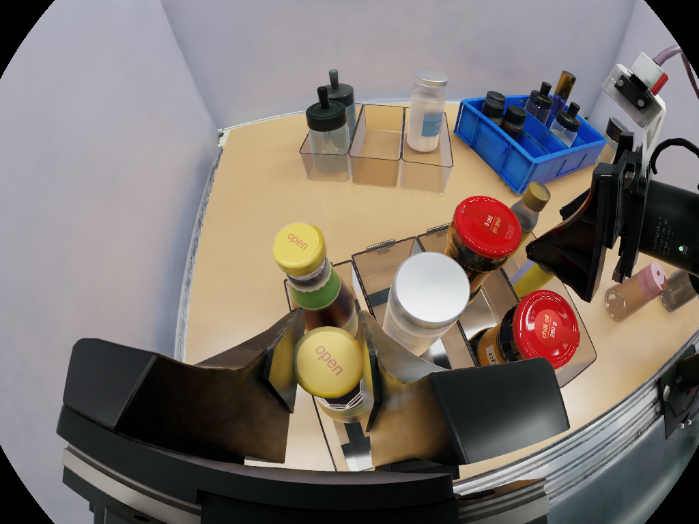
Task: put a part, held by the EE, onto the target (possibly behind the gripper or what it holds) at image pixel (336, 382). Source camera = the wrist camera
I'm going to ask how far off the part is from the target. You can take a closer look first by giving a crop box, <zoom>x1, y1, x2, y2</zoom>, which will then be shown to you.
<zoom>240, 270, 400, 430</zoom>
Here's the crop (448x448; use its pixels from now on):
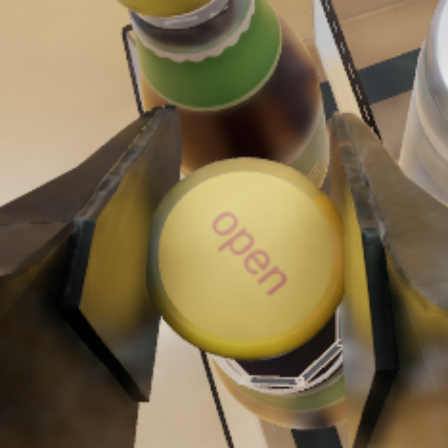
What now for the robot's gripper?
Swing the part's tail end 5 degrees left, pivoting on its leading end. Move the part 3.7 mm right and 8.2 mm down in the image. Then push it straight on.
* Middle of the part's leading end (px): (248, 266)
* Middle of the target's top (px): (271, 314)
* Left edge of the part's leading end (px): (153, 262)
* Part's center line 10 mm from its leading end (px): (245, 257)
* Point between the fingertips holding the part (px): (252, 106)
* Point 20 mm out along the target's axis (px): (256, 305)
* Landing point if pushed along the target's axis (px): (250, 267)
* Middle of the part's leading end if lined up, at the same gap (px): (269, 313)
